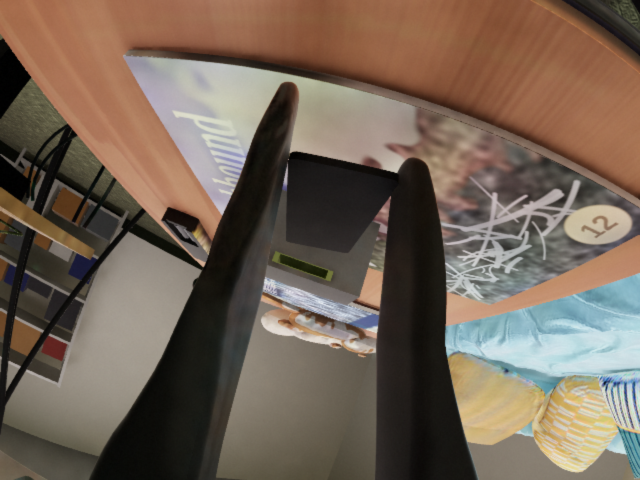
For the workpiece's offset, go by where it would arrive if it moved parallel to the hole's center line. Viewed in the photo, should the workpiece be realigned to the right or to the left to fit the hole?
Left

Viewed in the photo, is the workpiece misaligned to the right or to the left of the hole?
Right

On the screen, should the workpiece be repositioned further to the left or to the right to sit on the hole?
It should be repositioned further to the left.

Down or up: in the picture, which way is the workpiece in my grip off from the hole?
down

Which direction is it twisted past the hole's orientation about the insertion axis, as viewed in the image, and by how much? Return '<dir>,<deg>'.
counterclockwise,9

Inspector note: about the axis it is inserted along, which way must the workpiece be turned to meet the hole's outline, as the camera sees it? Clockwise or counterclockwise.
clockwise

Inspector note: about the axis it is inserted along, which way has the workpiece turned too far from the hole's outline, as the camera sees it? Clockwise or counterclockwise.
counterclockwise
